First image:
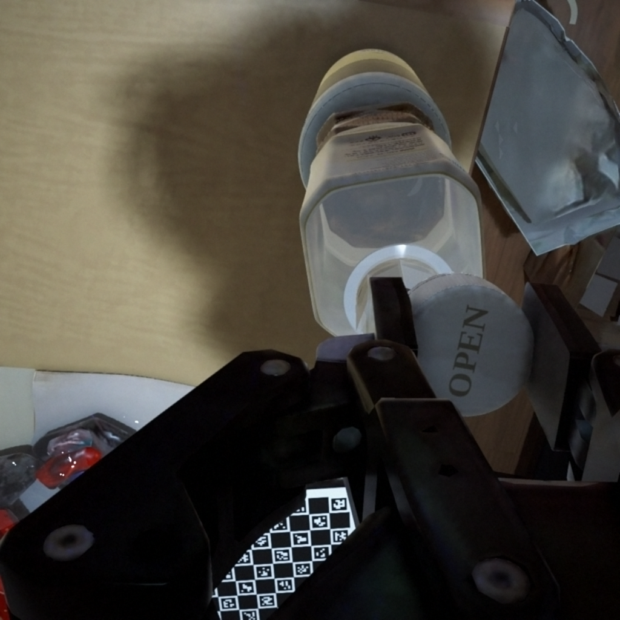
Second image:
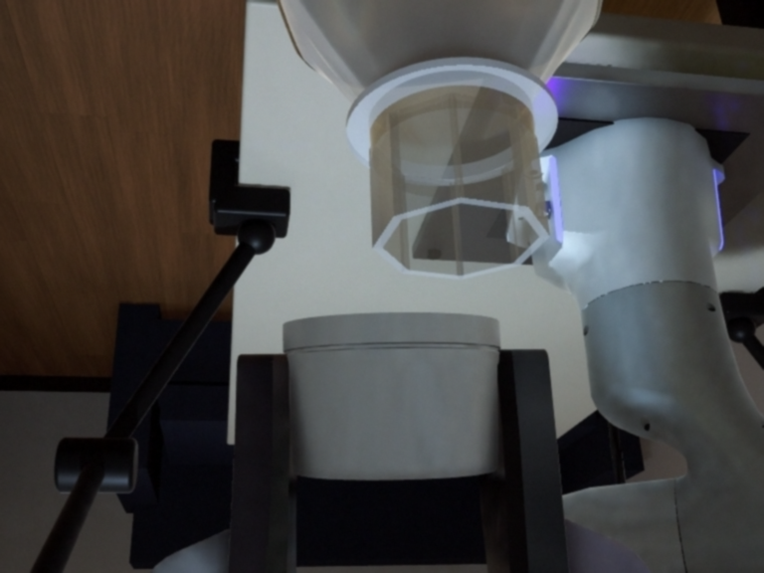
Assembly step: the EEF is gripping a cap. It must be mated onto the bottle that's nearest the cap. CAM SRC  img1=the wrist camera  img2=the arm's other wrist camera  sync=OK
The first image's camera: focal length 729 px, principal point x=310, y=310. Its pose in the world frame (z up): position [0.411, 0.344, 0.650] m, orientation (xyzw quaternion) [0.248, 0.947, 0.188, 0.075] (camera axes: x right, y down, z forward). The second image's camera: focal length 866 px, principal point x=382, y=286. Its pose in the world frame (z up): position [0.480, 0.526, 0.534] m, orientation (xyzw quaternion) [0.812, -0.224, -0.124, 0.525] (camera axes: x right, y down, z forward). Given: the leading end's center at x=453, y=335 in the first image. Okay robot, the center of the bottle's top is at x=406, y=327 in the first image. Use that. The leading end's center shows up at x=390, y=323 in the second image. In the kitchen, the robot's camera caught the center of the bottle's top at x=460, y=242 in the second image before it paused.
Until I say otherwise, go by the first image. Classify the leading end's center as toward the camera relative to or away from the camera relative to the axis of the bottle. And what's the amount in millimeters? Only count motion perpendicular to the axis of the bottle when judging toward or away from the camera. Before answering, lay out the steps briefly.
The first image: leading end at x=453, y=335, bottle at x=406, y=327
The second image: leading end at x=390, y=323, bottle at x=460, y=242
Let g be the gap along the axis, d the offset away from the first image's camera, and s the offset to the right in the first image
s ≈ 11.0 mm
In the first image it looks 3.7 mm out along the axis: 0.42 g + 0.9 d - 0.06 s = 3.7
In the second image it looks 10.7 mm out along the axis: 0.89 g - 0.45 d + 0.07 s = 10.7
Solving: g = 11.0 mm, d = -0.3 mm
Answer: 0.3 mm toward
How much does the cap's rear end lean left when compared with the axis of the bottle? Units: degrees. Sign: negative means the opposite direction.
-5
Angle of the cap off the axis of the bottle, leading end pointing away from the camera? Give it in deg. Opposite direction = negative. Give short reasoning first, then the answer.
Leading end at x=453, y=335
20 mm back along its center line: x=467, y=349
If it were straight, that would be at x=465, y=373
The difference has a component of 21.0 px toward the camera
At about 4.03 px/mm, that's 21.0 / 4.03 = 5.2 mm
Its rear end leans asin(5.2 / 20) = 15° that way, so its leading end points away from the camera
Answer: 15
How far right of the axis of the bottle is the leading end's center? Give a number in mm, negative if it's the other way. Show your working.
Leading end at x=453, y=335, bottle at x=406, y=327
Gap along the axis ≈ 11.1 mm
Pushed straight on, it lands at x=447, y=317
Its miss has a component of 42.8 px right
Scale that way ≈ 3.88 px/mm
Offset = 42.8 / 3.88 = 11.0 mm
Answer: 11.0
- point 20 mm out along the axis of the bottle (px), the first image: x=412, y=362
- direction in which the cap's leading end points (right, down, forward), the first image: [0.04, -0.13, 0.99]
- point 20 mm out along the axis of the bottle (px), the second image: x=470, y=372
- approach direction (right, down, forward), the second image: [-0.03, -0.91, 0.42]
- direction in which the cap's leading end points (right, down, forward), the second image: [-0.02, -0.99, 0.15]
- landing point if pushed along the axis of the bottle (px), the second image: x=387, y=254
